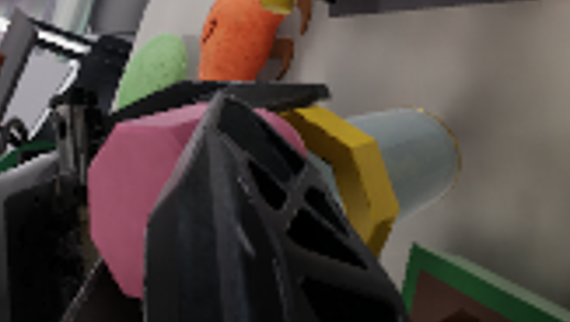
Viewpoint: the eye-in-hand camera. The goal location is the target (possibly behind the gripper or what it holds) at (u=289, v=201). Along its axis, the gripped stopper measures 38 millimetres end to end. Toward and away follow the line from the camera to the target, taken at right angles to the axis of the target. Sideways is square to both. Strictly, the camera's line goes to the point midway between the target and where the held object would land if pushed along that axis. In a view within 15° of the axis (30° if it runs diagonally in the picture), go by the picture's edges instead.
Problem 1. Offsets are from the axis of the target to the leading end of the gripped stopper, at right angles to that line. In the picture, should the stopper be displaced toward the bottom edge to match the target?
Yes
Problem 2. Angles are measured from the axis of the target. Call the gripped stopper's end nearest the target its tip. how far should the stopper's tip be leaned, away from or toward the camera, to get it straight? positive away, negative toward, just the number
+3°
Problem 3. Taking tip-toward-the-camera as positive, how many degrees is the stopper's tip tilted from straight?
3 degrees
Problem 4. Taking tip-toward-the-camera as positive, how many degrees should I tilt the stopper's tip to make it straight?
-3 degrees
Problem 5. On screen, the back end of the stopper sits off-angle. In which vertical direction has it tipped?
Down
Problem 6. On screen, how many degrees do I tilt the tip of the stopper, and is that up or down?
5°, down
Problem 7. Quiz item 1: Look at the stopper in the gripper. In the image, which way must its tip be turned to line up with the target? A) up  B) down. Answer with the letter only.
B
